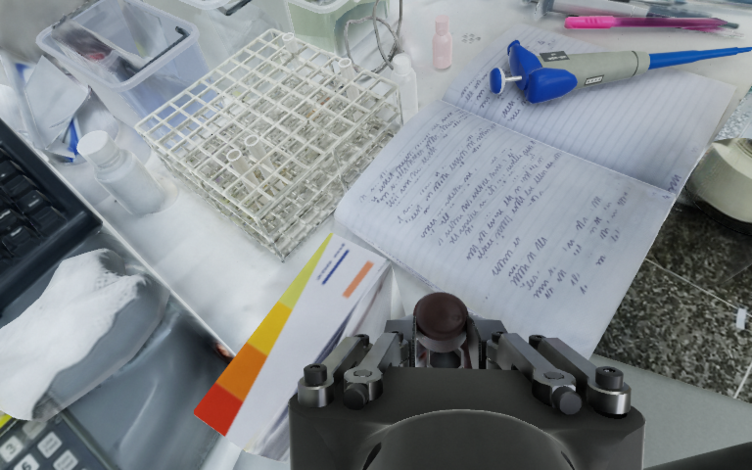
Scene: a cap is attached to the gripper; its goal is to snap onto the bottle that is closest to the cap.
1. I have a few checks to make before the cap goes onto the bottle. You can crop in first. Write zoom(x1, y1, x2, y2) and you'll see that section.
zoom(390, 270, 510, 390)
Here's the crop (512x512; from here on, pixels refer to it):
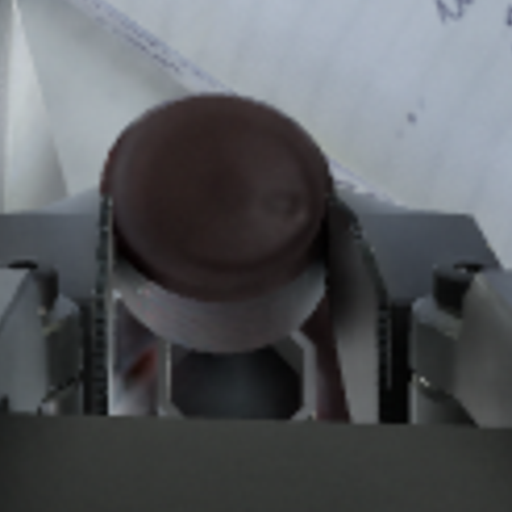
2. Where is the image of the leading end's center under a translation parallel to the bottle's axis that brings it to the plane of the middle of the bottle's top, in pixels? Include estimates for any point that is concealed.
x=218, y=336
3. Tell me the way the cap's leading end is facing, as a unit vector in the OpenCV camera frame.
[0.10, 0.63, 0.77]
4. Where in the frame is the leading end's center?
x=217, y=249
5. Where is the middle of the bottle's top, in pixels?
x=236, y=373
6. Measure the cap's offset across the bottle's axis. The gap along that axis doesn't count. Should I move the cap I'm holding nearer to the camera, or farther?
I should move it nearer.
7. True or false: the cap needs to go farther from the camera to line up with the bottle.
False
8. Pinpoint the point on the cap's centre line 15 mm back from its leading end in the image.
x=219, y=188
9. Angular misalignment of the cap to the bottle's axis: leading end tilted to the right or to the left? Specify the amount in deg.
Left, 1°
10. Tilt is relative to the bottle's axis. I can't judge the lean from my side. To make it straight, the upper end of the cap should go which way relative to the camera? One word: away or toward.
toward
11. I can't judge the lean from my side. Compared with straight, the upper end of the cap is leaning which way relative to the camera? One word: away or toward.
away
